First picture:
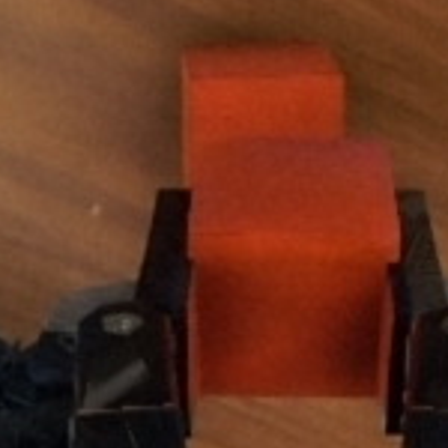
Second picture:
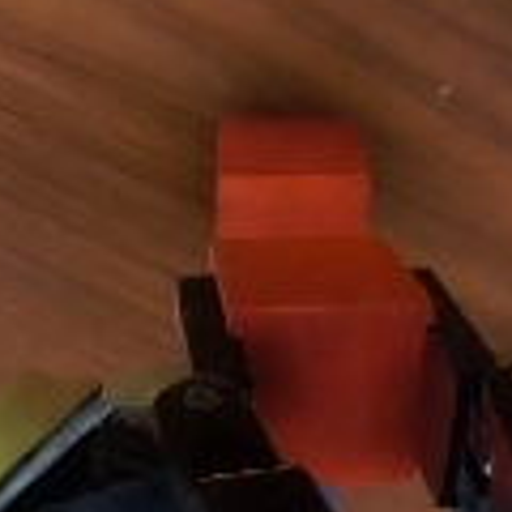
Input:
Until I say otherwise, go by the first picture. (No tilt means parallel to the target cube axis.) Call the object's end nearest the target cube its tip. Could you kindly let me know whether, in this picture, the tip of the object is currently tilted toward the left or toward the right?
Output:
The tip is tilted toward the right.

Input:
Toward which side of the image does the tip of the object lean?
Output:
Right

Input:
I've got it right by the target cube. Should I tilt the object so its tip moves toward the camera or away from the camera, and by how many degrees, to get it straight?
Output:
Tip away from the camera, 6°

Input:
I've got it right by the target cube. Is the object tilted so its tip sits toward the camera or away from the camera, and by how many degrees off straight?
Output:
Tip toward the camera, 6°

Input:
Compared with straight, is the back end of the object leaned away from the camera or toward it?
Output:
Away from the camera
